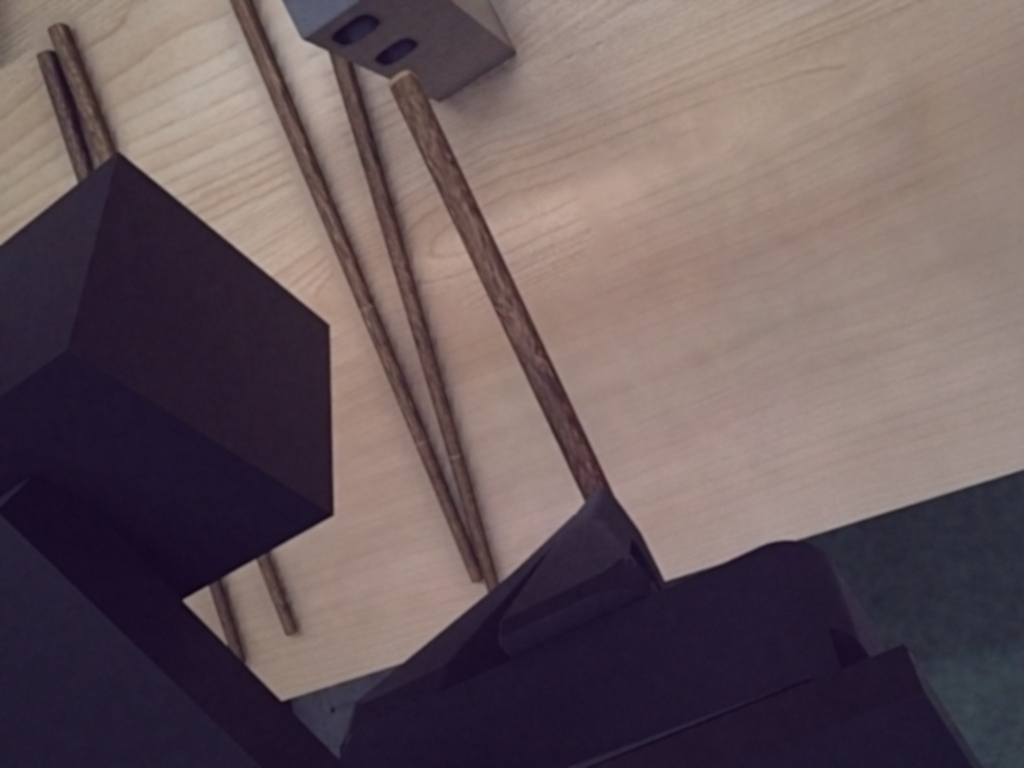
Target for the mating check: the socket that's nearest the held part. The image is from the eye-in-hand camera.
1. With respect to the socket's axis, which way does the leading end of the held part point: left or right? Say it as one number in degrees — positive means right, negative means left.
1.7
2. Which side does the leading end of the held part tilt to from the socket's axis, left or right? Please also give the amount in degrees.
1.7 degrees right
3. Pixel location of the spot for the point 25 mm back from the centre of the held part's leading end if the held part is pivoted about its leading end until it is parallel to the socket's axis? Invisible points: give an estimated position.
(446, 167)
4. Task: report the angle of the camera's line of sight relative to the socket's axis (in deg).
67.0
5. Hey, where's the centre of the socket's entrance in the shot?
(356, 30)
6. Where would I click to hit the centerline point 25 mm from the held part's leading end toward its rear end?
(438, 156)
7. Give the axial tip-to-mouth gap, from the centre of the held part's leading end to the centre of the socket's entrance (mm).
16.9
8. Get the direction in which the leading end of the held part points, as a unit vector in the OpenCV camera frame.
[-0.39, -0.86, 0.32]
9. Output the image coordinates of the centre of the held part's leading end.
(402, 80)
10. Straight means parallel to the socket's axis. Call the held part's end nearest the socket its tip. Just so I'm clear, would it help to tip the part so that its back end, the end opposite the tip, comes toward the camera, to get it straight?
No
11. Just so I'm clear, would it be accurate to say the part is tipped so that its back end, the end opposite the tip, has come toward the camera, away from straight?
Yes
